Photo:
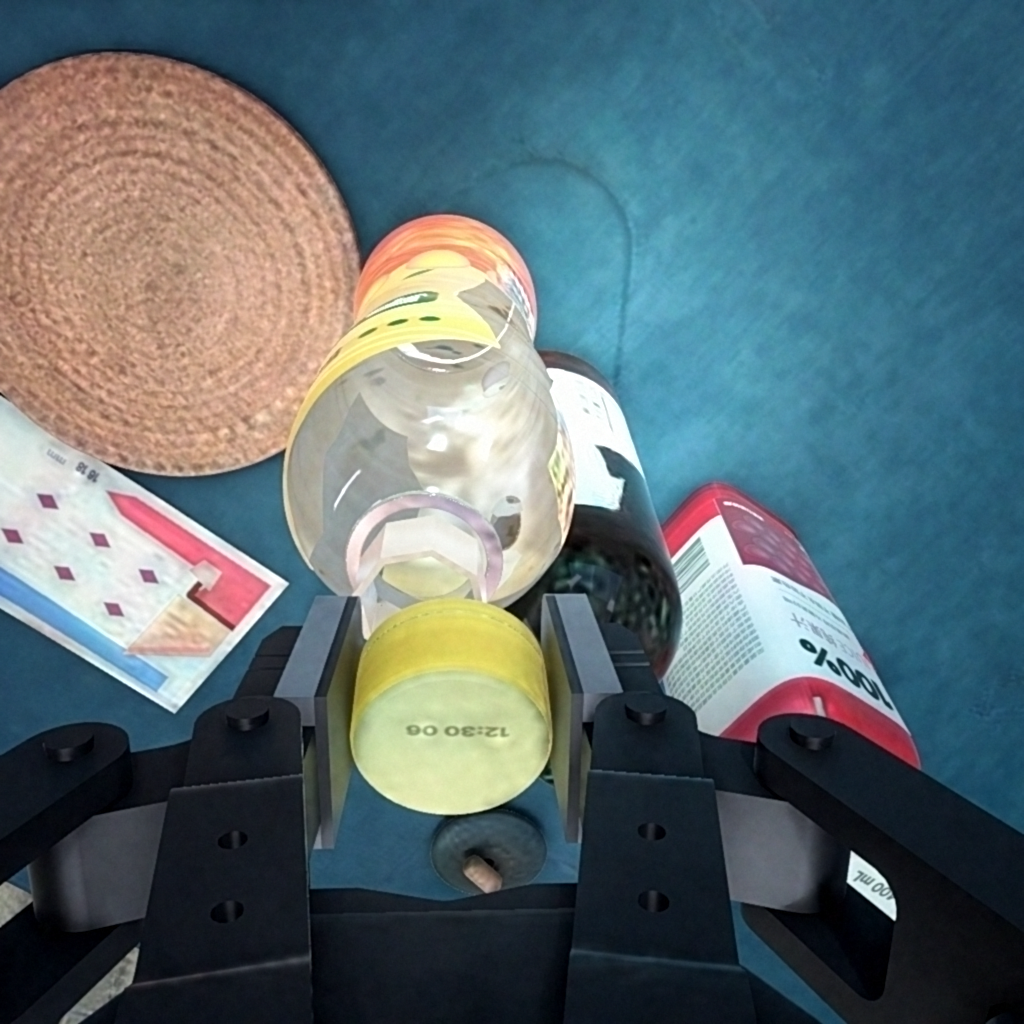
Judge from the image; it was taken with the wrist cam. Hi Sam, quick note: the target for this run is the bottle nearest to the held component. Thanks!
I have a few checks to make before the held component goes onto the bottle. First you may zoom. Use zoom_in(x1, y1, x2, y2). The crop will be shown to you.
zoom_in(240, 490, 570, 820)
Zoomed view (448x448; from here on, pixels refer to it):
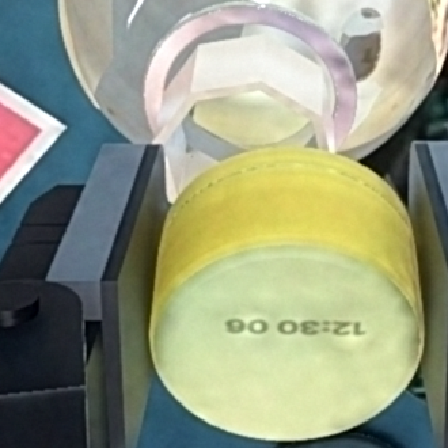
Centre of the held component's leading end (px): (288, 246)
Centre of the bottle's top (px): (244, 159)
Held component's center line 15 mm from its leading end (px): (287, 336)
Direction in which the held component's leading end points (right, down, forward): [-0.05, -0.51, 0.86]
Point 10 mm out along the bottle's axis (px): (240, 203)
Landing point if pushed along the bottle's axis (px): (291, 143)

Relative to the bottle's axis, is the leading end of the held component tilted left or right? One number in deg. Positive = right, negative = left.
-1

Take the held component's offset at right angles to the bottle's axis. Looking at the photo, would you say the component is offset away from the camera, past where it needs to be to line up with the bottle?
No

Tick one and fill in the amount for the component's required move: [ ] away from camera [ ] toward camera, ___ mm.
Away from camera, 3 mm

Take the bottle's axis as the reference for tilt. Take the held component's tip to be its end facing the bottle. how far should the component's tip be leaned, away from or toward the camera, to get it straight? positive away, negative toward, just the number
+2°
